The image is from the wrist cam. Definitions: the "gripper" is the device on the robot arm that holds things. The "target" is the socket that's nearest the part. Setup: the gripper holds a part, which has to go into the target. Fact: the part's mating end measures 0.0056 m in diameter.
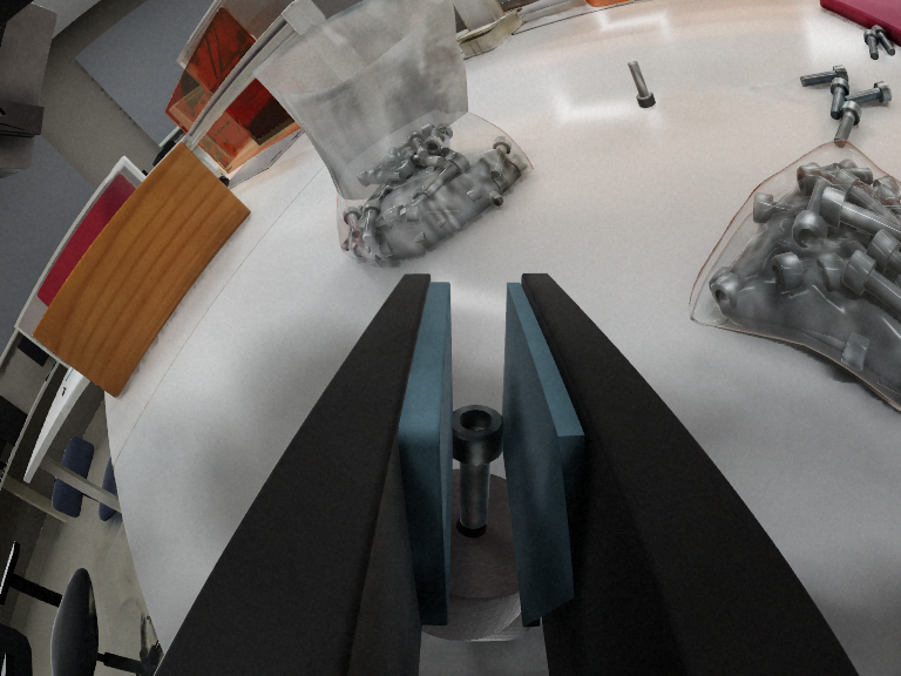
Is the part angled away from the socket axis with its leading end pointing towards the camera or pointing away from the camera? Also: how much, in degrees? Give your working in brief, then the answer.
If it were straight, the part would be seen about 41° from end-on
It's seen about 39° from end-on
Its back end leans 41 - 39 = 2° towards the camera, so its leading end points away from the camera
Answer: away, 2 degrees
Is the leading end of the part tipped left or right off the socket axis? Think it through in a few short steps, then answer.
Leading end at (473, 520)
20 mm back along its center line: (475, 447)
If it were straight, that would be at (493, 447)
The difference has a component of 17.6 px left
At about 5.79 px/mm, that's 17.6 / 5.79 = 3.0 mm
Its back end leans asin(3.0 / 20) = 9° that way, so its leading end points right
Answer: right
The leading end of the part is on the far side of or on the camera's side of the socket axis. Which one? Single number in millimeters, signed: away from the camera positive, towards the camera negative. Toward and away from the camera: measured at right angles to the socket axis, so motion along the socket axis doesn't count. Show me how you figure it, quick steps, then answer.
Leading end at (473, 520), socket at (471, 526)
Gap along the axis ≈ 2.3 mm
Pushed straight in, it lands at (471, 526)
Its miss has a component of 0.6 px towards the camera
Scale that way ≈ 3.66 px/mm
Offset = 0.6 / 3.66 = 0.2 mm
Answer: -0.2
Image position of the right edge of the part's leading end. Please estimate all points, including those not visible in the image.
(487, 522)
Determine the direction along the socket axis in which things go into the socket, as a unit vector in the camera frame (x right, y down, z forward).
[-0.14, 0.88, 0.45]
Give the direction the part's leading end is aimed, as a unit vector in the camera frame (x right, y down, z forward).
[0.02, 0.89, 0.45]
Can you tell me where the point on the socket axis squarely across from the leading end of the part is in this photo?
(473, 519)
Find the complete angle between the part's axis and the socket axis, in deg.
9 degrees
